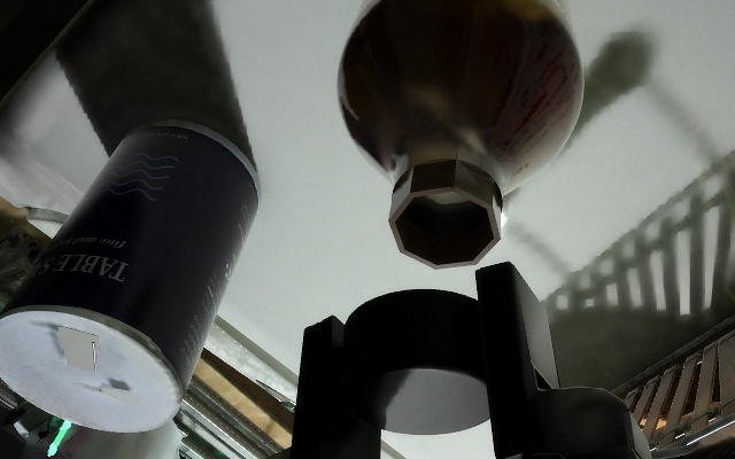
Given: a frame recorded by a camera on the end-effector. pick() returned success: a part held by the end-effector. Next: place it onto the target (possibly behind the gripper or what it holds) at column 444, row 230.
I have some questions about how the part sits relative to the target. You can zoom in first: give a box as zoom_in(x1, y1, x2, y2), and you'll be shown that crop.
zoom_in(300, 120, 630, 450)
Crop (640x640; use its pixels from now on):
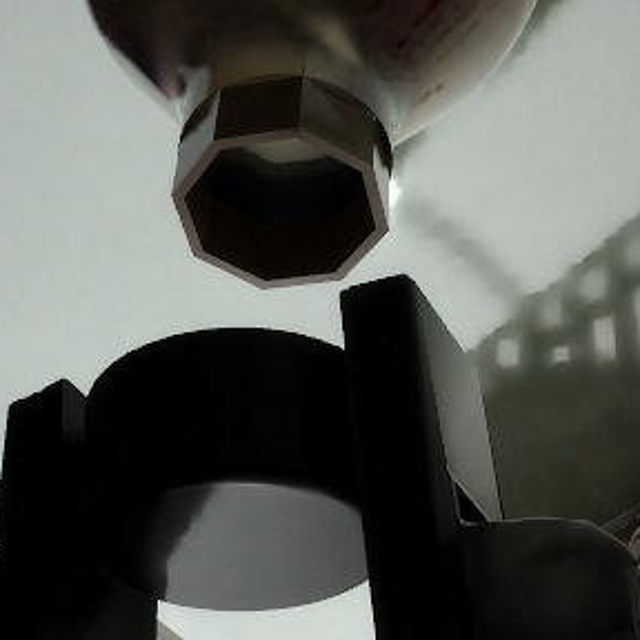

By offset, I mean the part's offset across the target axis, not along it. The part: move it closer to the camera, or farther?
Closer

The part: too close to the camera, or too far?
Too far

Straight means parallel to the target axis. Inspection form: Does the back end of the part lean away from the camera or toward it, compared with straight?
The back end leans 9° away from the camera.

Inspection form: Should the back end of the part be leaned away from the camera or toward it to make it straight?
The back end should be leaned 9° toward the camera.

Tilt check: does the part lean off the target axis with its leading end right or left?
left
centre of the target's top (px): [279, 213]
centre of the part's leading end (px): [236, 411]
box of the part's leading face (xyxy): [86, 324, 389, 484]
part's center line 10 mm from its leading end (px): [238, 500]
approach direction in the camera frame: [0.14, -0.66, 0.74]
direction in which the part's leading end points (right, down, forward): [0.03, -0.77, 0.63]
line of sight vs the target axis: 42°
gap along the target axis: 28.2 mm
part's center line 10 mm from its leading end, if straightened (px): [227, 490]
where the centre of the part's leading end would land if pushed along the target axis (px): [257, 226]
